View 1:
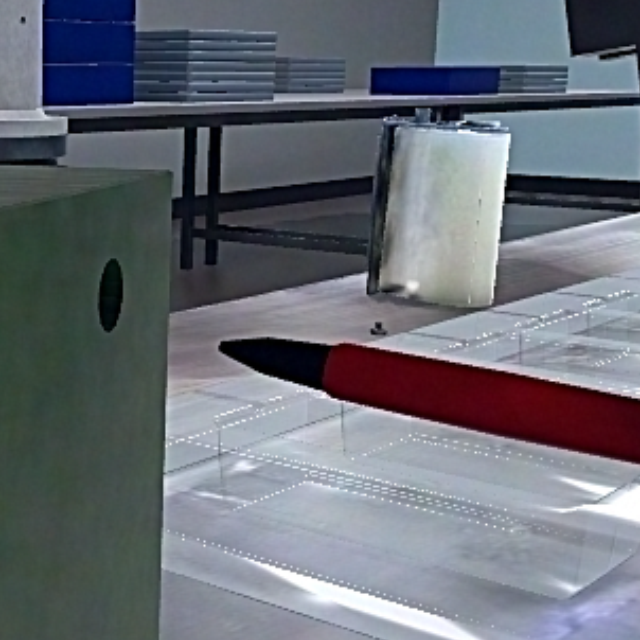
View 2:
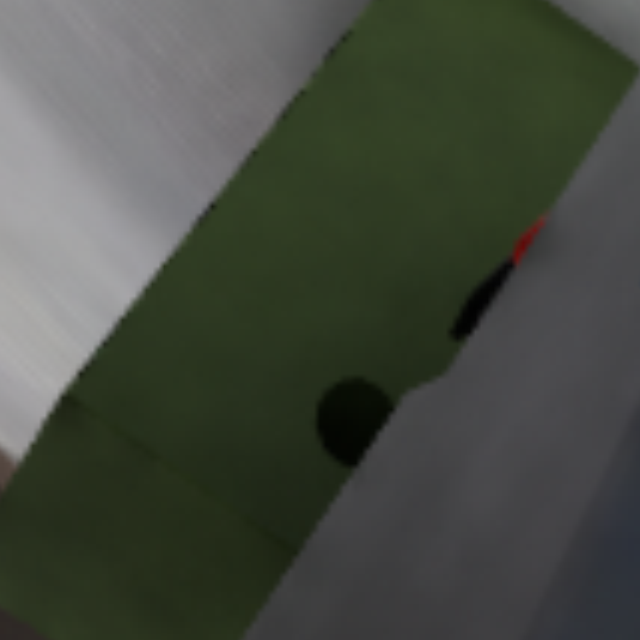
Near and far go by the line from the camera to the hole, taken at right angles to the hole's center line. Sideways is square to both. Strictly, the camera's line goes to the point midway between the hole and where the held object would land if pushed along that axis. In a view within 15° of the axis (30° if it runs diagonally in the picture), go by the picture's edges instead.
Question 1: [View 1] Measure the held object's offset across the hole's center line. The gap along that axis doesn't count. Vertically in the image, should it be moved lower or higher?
Higher
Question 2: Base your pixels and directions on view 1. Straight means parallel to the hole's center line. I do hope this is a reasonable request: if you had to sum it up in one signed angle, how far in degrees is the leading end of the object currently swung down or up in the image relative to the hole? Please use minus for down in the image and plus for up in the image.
+6°
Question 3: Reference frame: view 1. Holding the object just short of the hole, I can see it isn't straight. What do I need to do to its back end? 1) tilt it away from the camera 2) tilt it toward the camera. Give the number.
1
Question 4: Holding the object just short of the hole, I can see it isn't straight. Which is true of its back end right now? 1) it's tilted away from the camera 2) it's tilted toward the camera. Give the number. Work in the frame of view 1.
2
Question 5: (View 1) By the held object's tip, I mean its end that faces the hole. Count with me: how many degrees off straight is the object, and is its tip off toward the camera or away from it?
6 degrees, away from the camera.
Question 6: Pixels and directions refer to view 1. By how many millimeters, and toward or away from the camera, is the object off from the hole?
0.9 mm toward the camera.
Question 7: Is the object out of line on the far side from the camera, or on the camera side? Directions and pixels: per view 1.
On the camera side, 0.9 mm.
